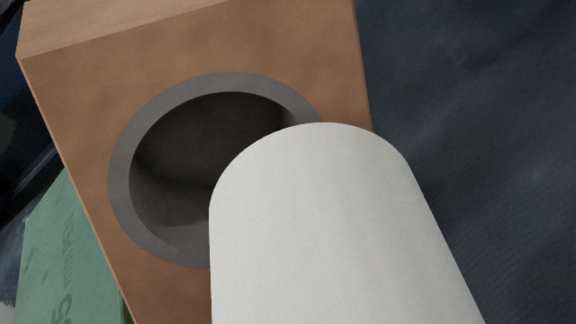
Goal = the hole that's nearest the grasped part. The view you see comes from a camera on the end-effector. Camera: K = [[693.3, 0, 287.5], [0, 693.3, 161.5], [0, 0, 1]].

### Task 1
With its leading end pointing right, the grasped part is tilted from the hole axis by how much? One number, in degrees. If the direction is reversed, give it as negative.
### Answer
9

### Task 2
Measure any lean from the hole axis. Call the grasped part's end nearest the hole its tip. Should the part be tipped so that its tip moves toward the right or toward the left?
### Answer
Its tip should move toward the left.

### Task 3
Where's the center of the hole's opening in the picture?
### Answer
(224, 177)

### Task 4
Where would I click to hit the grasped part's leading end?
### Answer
(313, 211)

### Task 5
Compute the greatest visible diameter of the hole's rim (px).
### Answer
188

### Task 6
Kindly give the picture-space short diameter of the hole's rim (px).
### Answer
158

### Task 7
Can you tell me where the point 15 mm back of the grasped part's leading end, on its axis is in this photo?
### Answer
(325, 258)

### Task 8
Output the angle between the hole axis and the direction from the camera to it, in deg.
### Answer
33

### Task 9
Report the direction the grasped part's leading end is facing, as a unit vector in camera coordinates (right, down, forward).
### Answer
[-0.12, -0.54, 0.84]

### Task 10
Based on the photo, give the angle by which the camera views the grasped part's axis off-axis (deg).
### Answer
38

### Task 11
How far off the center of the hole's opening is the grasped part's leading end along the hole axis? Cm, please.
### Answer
2.52 cm

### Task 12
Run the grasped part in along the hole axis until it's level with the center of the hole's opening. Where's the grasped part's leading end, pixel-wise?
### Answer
(282, 153)

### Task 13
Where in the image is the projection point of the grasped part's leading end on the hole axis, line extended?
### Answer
(247, 239)
